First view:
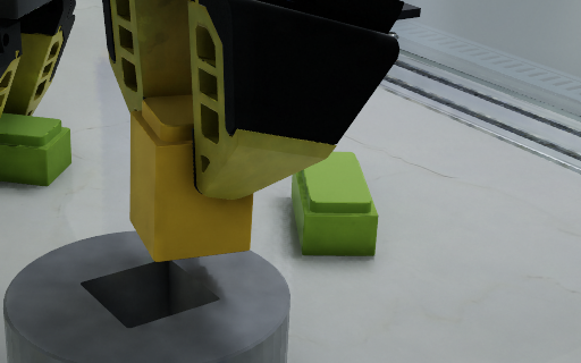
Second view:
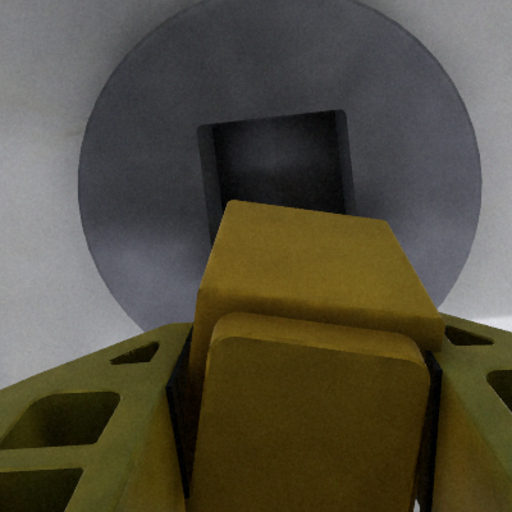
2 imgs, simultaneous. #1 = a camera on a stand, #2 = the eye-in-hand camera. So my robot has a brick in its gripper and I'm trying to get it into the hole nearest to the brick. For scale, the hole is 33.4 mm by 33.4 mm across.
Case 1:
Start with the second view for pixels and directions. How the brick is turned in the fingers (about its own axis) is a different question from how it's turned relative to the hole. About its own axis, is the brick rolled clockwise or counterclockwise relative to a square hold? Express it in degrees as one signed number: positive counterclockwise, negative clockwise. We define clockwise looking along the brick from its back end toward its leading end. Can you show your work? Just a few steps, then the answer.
Across its leading end, its midline runs from (217, 275) to (376, 297)
Square in the fingers, that would run from (217, 289) to (377, 283)
So it's rolled about 10° clockwise
Final answer: -10

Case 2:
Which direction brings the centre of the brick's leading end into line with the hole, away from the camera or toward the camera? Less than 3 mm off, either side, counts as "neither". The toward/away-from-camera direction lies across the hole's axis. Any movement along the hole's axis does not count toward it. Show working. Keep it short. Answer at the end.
The second view: leading end at (297, 286), hole at (279, 190)
The first view: leading end at (188, 234), hole at (149, 291)
Let g be the gap along the axis, d the offset away from the second view's camera, and s the offset to the right in the second view
s ≈ 2.6 mm
In the second view it looks 18.8 mm out along the axis: 0.25 g + 0.97 d - 0.04 s = 18.8
In the first view it looks 18.0 mm out along the axis: 0.87 g + 0.22 d + 0.44 s = 18.0
Solving: g = 15.5 mm, d = 15.5 mm
Final answer: toward

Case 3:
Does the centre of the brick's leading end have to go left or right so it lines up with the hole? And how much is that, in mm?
2.6 mm left

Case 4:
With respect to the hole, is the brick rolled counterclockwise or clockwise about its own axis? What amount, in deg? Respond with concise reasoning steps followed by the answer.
Across its leading end, its midline runs from (217, 275) to (376, 297)
Matched to the hole, that would run from (217, 294) to (377, 278)
So it's rolled about 14° clockwise
Final answer: 14° clockwise

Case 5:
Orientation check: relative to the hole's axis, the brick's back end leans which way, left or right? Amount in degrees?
1° left

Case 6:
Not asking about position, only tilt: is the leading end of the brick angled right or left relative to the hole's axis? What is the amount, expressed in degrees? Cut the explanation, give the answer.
1° right

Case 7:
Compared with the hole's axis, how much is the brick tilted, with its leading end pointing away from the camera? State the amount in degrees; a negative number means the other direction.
-1
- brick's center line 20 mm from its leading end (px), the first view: (190, 178)
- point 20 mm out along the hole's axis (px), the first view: (148, 235)
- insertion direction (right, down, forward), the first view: [-0.05, 0.92, 0.39]
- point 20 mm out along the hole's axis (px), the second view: (279, 217)
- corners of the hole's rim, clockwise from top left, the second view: (195, 125), (345, 108), (360, 254), (214, 270)
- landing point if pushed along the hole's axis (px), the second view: (294, 257)
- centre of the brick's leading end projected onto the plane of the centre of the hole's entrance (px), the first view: (188, 276)
